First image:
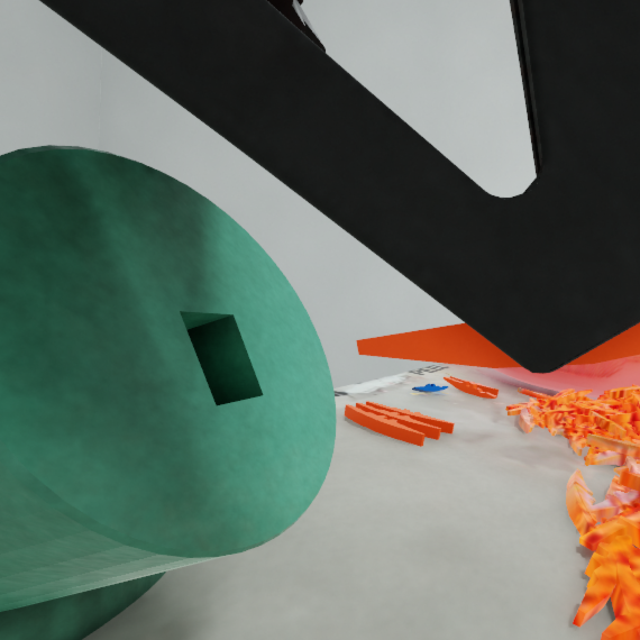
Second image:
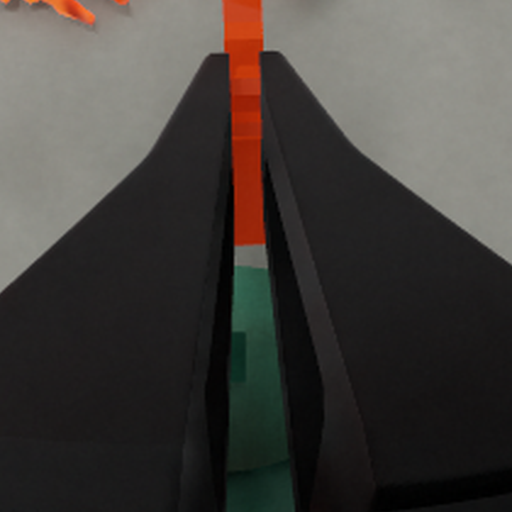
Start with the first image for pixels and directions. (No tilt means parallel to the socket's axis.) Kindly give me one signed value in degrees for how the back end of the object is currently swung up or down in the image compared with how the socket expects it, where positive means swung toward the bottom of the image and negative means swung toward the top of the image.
+8.2°

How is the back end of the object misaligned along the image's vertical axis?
Tilted down

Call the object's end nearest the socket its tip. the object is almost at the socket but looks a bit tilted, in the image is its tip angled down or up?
its tip is angled up.

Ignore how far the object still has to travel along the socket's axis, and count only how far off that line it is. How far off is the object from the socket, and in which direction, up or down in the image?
3.8 mm down

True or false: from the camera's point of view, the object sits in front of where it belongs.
True

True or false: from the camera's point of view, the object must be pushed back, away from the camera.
True
